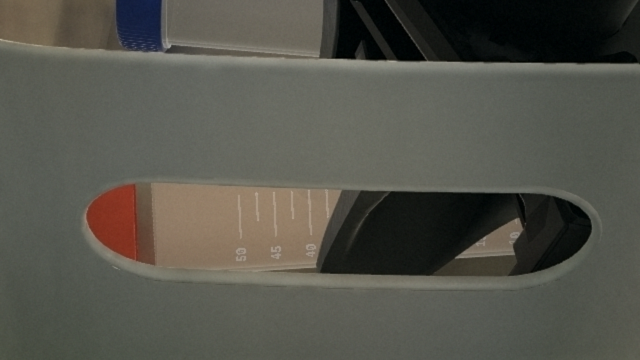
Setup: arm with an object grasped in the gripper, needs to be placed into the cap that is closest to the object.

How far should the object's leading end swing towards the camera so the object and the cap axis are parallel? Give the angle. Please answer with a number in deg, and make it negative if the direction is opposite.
1

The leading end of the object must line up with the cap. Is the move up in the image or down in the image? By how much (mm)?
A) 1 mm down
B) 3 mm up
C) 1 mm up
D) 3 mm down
C

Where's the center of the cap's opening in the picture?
(135, 211)

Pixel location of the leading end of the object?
(154, 215)

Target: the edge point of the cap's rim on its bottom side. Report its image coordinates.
(137, 278)

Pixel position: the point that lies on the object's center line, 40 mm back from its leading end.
(319, 207)

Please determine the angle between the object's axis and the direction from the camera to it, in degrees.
89°

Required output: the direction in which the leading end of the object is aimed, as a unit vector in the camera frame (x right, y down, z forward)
[-0.99, 0.05, -0.10]

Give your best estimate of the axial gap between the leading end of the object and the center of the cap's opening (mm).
5 mm

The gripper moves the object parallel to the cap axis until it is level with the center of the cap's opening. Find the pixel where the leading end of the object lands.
(135, 216)

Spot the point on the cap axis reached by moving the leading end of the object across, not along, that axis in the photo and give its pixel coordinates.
(154, 211)

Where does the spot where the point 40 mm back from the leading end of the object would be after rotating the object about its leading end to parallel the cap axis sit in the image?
(318, 209)
